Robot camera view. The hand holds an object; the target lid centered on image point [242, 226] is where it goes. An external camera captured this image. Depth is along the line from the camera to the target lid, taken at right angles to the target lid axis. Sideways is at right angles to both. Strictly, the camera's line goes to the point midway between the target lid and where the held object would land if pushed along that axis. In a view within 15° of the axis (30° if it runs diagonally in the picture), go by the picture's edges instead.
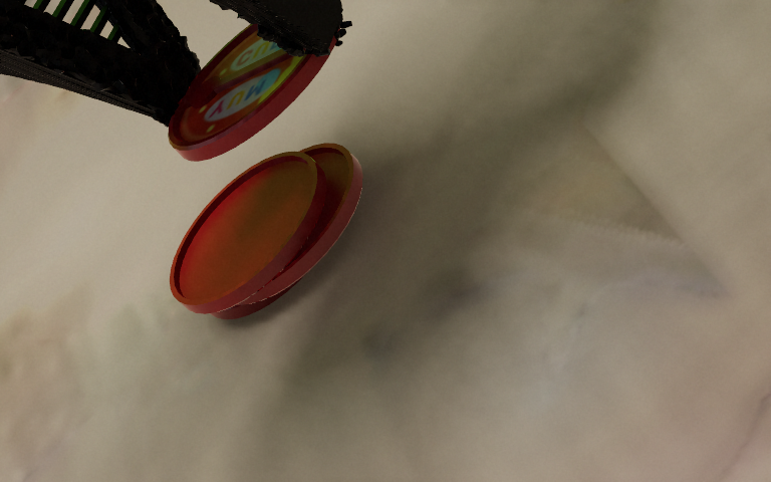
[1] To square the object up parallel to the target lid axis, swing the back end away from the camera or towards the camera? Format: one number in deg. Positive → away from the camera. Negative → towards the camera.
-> -3

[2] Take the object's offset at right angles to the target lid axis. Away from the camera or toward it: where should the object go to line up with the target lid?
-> Away from it

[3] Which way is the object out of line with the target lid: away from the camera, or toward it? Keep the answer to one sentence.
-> It is out of line toward the camera.

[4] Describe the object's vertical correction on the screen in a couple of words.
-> Move it down

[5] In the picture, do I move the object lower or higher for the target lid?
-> Move it lower in the picture.

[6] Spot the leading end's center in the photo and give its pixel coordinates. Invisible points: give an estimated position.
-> (258, 82)

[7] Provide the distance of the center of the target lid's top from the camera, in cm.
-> 40.9 cm

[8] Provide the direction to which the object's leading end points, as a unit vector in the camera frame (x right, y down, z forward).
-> [0.61, 0.65, 0.45]

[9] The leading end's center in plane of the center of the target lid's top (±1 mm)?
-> No

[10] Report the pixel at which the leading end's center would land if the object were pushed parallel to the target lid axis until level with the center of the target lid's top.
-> (344, 169)
